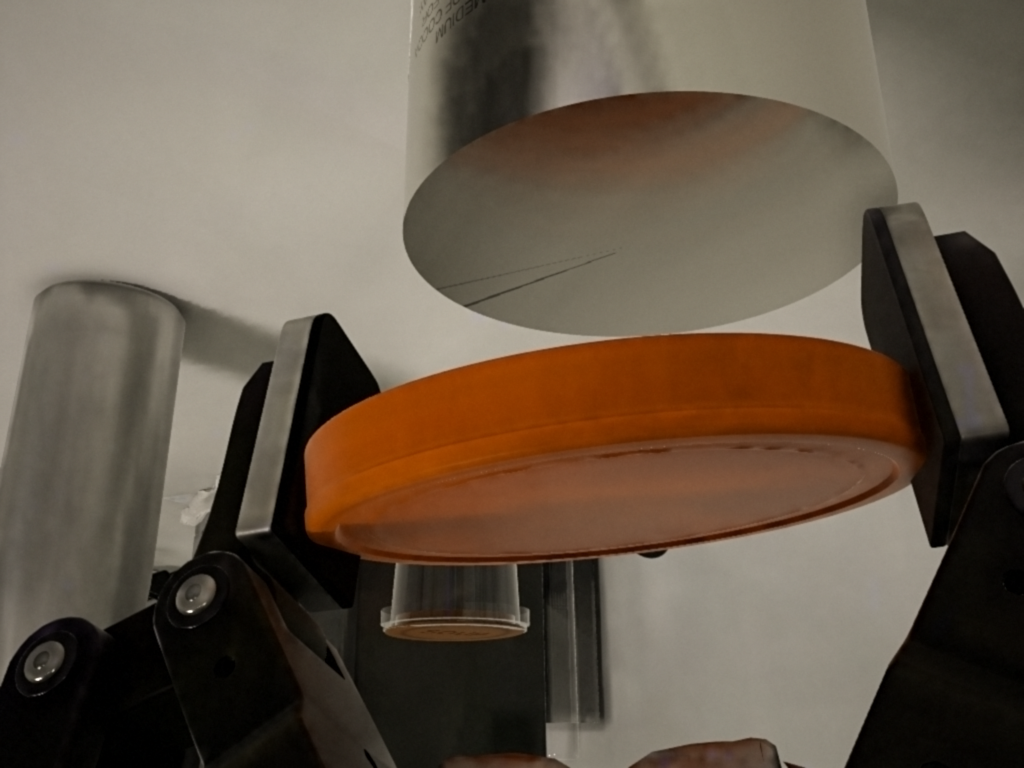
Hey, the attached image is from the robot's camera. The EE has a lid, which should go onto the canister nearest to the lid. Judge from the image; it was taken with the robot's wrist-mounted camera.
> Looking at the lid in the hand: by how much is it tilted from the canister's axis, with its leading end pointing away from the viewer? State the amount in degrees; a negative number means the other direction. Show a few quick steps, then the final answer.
If it were straight, the lid would be seen about 74° from end-on
It's seen about 76° from end-on
Its rear end leans 76 - 74 = 2° away from the viewer, so its leading end points toward the viewer
Answer: -2
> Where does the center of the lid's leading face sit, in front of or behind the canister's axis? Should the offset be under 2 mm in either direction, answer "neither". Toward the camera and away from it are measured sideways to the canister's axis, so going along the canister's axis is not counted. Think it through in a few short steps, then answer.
Leading end at (602, 442), canister at (642, 243)
Gap along the axis ≈ 33.9 mm
Pushed straight on, it lands at (593, 215)
Its miss has a component of 31.0 px toward the viewer
Scale that way ≈ 3.36 px/mm
Offset = 31.0 / 3.36 = 9.2 mm
Answer: In front
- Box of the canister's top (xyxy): [401, 91, 898, 336]
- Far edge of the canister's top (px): (642, 336)
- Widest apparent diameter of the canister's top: 499 px
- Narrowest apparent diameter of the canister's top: 243 px
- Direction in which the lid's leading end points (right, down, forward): [-0.09, -0.94, 0.32]
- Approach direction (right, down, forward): [0.00, -0.94, 0.34]
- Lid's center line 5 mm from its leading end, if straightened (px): (603, 479)
